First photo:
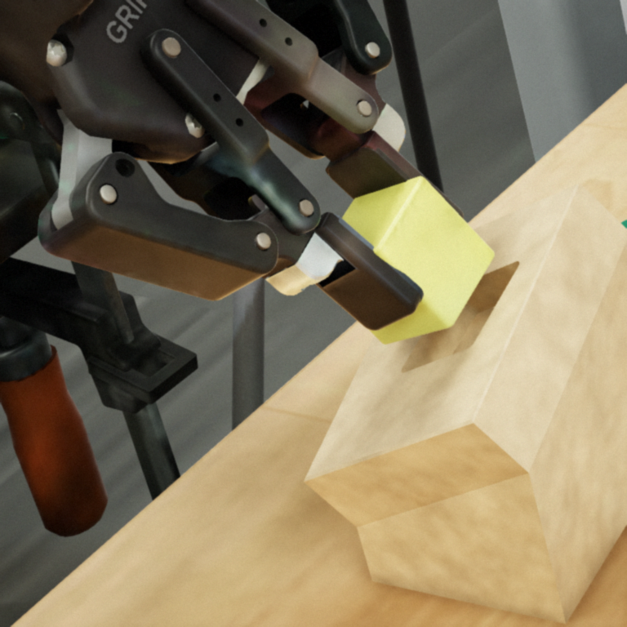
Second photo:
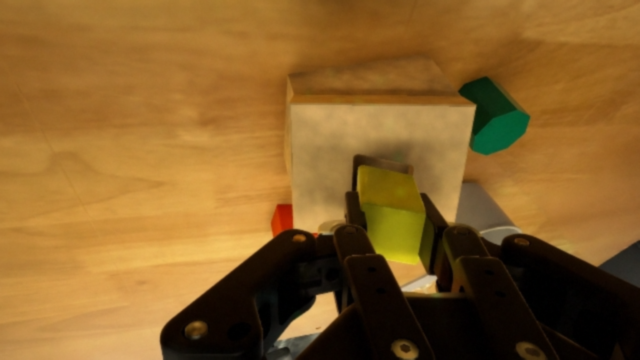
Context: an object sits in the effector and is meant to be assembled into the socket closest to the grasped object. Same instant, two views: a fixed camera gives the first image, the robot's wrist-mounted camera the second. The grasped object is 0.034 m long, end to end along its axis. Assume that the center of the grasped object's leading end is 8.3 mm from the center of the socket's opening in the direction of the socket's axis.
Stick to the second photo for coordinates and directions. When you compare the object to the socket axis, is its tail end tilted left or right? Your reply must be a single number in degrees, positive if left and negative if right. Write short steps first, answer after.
Leading end at (383, 193)
30 mm back along its center line: (390, 229)
If it were straight, that would be at (392, 224)
The difference has a component of 3.0 px left
At about 2.31 px/mm, that's 3.0 / 2.31 = 1.3 mm
Its tail end leans asin(1.3 / 30) = 2° that way, so its leading end points right
Final answer: 2
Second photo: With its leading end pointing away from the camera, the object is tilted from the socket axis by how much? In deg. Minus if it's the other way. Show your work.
If it were straight, the object would be seen about 27° from end-on
It's seen about 33° from end-on
Its tail end leans 33 - 27 = 6° away from the camera, so its leading end points towards the camera
Final answer: -6
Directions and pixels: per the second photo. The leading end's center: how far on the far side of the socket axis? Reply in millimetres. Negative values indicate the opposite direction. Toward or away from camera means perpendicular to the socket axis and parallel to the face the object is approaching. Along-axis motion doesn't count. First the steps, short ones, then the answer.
The second photo: leading end at (383, 193), socket at (381, 187)
The first photo: leading end at (439, 299), socket at (459, 317)
Let g be the gap along the axis, d the offset away from the second photo's camera, and s the offset to the right in the second photo
s ≈ 0.0 mm
In the second photo it looks 3.5 mm out along the axis: 0.44 g + 0.9 d = 3.5
In the first photo it looks 7.6 mm out along the axis: 0.92 g - 0.21 d + 0.33 s = 7.6
Solving: g = 8.2 mm, d = -0.1 mm
Final answer: -0.1
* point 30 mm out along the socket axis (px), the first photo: (388, 251)
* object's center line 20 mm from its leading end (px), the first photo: (396, 254)
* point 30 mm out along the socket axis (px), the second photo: (389, 215)
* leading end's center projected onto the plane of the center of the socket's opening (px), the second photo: (381, 186)
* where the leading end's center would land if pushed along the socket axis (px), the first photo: (459, 317)
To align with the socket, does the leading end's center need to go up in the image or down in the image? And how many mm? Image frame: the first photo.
0.2 mm up
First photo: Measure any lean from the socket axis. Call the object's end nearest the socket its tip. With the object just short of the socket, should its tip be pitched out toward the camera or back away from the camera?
Out toward the camera
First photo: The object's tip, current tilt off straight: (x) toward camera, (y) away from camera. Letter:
y
